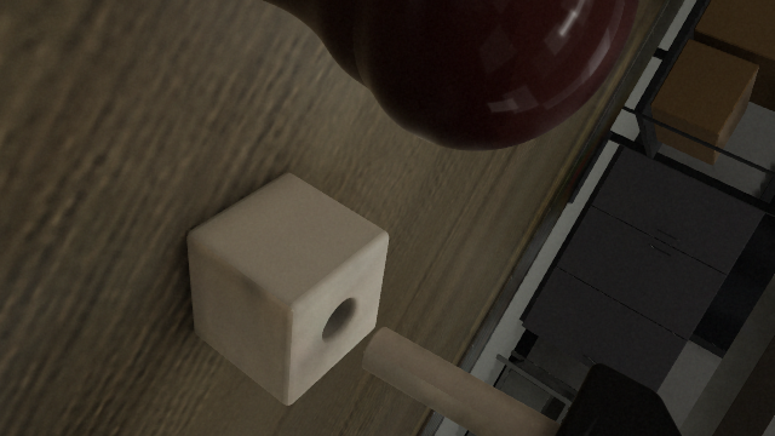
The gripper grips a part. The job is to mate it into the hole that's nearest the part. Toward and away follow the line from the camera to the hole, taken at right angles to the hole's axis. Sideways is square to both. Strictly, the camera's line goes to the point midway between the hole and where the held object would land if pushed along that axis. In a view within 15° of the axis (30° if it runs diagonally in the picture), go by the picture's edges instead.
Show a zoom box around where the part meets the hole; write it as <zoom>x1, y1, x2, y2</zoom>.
<zoom>240, 116, 560, 436</zoom>
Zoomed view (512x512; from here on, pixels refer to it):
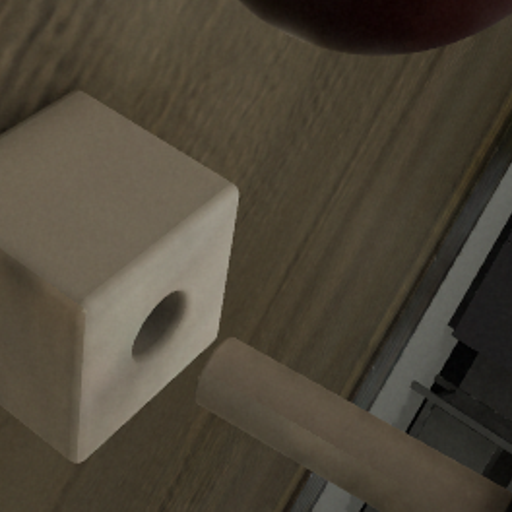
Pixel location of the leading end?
(213, 368)
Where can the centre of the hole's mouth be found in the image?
(162, 328)
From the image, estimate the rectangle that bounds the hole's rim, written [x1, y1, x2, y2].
[134, 292, 188, 362]
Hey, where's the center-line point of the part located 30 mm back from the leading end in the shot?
(441, 499)
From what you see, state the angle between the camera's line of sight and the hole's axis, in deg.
68°
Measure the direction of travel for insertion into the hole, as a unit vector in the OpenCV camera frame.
[-0.79, -0.47, 0.40]
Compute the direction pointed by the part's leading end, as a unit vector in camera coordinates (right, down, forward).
[-0.84, -0.42, 0.34]
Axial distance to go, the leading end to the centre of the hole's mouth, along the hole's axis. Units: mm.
10 mm
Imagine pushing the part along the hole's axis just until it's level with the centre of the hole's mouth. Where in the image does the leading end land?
(151, 325)
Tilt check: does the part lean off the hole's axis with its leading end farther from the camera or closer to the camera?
closer
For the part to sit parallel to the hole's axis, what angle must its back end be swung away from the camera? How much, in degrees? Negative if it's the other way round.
-3
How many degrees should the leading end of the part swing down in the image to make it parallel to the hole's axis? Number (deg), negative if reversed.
-5
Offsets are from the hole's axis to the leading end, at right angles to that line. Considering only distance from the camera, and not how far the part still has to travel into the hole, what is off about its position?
It is too close to the camera
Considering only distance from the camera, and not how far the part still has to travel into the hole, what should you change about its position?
Move it farther from the camera
